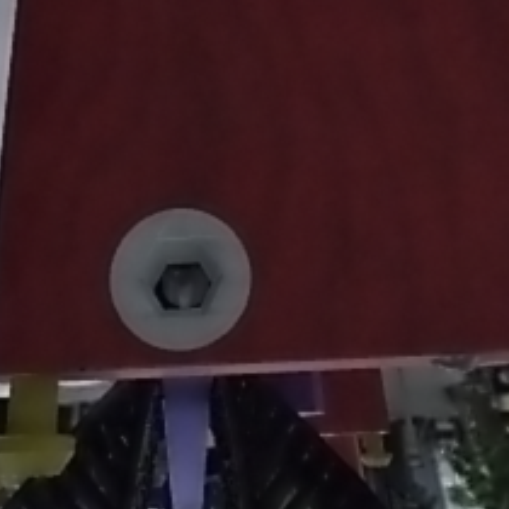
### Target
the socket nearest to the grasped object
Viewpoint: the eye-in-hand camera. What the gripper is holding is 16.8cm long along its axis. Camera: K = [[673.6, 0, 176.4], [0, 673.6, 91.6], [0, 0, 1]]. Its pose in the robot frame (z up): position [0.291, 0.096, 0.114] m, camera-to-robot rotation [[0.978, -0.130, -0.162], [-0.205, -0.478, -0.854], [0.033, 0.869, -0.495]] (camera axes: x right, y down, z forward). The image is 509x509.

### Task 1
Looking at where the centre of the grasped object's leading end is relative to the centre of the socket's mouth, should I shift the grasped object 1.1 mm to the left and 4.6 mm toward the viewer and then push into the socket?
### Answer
Not yet. Tilt the grasped object's rear end 6° to the right and 10° away from the viewer, pivoting on its leading end. Then make that move, and slide it straight in.
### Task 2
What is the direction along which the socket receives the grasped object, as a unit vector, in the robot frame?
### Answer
[0.14, 0.99, 0.00]
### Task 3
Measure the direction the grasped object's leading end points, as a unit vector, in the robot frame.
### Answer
[0.19, 0.96, -0.20]
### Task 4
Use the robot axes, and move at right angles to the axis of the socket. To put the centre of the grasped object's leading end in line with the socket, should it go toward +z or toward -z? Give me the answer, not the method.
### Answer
+z
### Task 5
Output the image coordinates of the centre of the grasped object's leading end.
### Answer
(185, 256)
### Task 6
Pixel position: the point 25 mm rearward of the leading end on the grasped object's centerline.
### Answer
(185, 335)
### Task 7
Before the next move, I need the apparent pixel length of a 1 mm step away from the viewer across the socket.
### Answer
8.7
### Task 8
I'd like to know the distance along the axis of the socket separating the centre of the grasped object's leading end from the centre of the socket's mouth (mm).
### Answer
1.4 mm
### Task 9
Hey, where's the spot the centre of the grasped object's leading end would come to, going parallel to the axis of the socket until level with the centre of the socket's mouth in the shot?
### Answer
(184, 252)
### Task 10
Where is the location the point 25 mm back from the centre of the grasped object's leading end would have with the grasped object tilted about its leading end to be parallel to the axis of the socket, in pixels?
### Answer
(194, 302)
